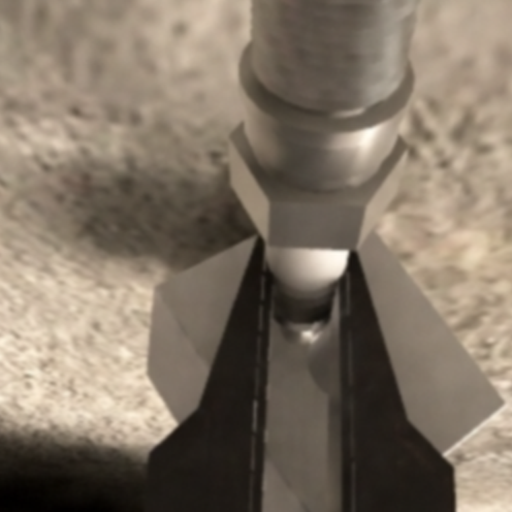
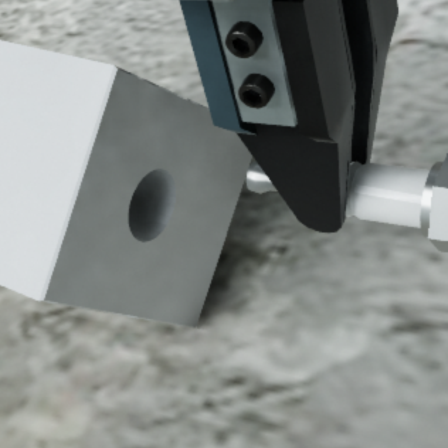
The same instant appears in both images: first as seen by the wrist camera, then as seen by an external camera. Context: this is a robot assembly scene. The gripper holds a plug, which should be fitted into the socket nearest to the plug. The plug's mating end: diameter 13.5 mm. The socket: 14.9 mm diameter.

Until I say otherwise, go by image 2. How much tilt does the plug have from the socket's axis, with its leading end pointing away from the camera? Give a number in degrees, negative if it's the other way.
-8
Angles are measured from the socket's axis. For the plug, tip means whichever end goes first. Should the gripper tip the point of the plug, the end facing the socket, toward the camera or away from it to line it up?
Away from it
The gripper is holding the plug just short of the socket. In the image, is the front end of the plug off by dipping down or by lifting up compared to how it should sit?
down
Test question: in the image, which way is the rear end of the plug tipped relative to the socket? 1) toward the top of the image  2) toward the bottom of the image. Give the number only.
1
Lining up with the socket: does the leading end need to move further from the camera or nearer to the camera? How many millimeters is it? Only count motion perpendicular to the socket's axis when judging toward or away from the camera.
6 mm nearer
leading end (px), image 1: [298, 329]
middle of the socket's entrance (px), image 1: [347, 362]
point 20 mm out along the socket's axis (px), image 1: [384, 316]
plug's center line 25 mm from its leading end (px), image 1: [308, 241]
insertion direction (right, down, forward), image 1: [-0.27, 0.43, 0.86]
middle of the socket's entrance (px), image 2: [152, 205]
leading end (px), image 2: [252, 175]
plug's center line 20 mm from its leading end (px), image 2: [354, 189]
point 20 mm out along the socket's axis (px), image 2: [236, 232]
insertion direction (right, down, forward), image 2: [-0.70, -0.28, 0.66]
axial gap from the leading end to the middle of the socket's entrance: 16 mm
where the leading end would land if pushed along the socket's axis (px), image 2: [186, 157]
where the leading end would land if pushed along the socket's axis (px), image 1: [278, 364]
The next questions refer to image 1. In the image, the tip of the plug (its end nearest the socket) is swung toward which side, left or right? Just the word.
right
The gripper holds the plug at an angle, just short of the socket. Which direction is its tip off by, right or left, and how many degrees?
Right, 11 degrees
